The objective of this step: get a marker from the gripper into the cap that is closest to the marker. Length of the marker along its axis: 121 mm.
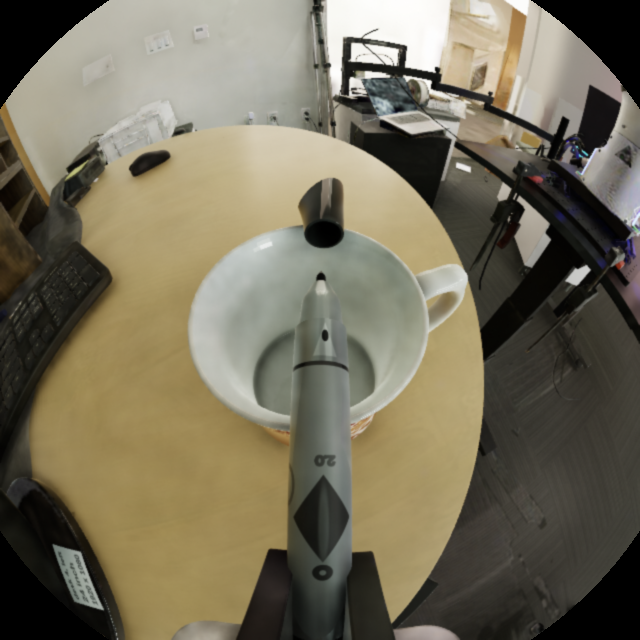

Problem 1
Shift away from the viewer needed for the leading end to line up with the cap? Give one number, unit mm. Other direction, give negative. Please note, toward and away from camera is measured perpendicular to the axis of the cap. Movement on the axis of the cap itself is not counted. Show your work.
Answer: Leading end at (321, 270), cap at (324, 234)
Gap along the axis ≈ 22.1 mm
Pushed straight in, it lands at (322, 230)
Its miss has a component of 4.2 px toward the viewer
Scale that way ≈ 1.88 px/mm
Offset = 4.2 / 1.88 = 2.2 mm
Final answer: 2.2
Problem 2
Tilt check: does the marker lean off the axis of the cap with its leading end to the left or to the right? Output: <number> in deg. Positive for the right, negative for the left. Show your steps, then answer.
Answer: Leading end at (321, 270)
50 mm back along its center line: (320, 420)
If it were straight, that would be at (316, 421)
The difference has a component of 3.8 px to the right
At about 3.96 px/mm, that's 3.8 / 3.96 = 1.0 mm
Its back end leans asin(1.0 / 50) = 1° that way, so its leading end points to the left
Final answer: -1
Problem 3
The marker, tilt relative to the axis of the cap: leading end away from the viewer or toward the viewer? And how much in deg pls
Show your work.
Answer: If it were straight, the marker would be seen about 48° from end-on
It's seen about 47° from end-on
Its back end leans 48 - 47 = 1° toward the viewer, so its leading end points away from the viewer
Final answer: 1° away
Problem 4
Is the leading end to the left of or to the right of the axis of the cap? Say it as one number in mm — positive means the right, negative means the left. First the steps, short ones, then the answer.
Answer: Leading end at (321, 270), cap at (324, 234)
Gap along the axis ≈ 22.1 mm
Pushed straight in, it lands at (322, 230)
Its miss has a component of 1.8 px to the left
Scale that way ≈ 2.49 px/mm
Offset = 1.8 / 2.49 = 0.7 mm
Final answer: -0.7
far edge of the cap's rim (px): (323, 247)
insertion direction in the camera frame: [0.03, -0.85, 0.52]
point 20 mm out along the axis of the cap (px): (323, 270)
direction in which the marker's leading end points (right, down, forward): [0.01, -0.85, 0.53]
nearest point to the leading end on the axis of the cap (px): (323, 274)
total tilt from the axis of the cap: 1°
